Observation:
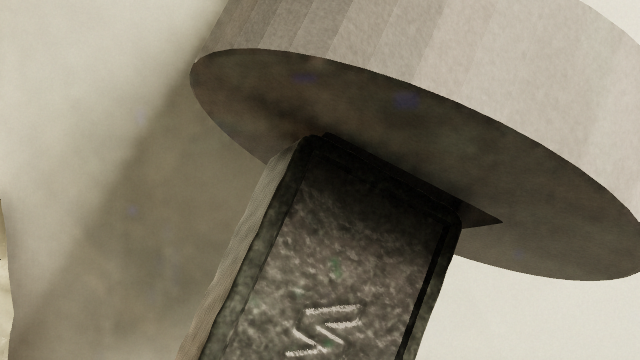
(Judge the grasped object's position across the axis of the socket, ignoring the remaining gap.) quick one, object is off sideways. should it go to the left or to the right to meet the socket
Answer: to the right
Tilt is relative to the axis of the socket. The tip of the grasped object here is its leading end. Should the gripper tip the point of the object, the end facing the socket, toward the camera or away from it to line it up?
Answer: Toward the camera
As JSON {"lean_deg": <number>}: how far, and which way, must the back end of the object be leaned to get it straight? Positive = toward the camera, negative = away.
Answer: {"lean_deg": -2}
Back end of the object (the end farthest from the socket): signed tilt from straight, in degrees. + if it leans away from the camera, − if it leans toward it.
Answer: -2°
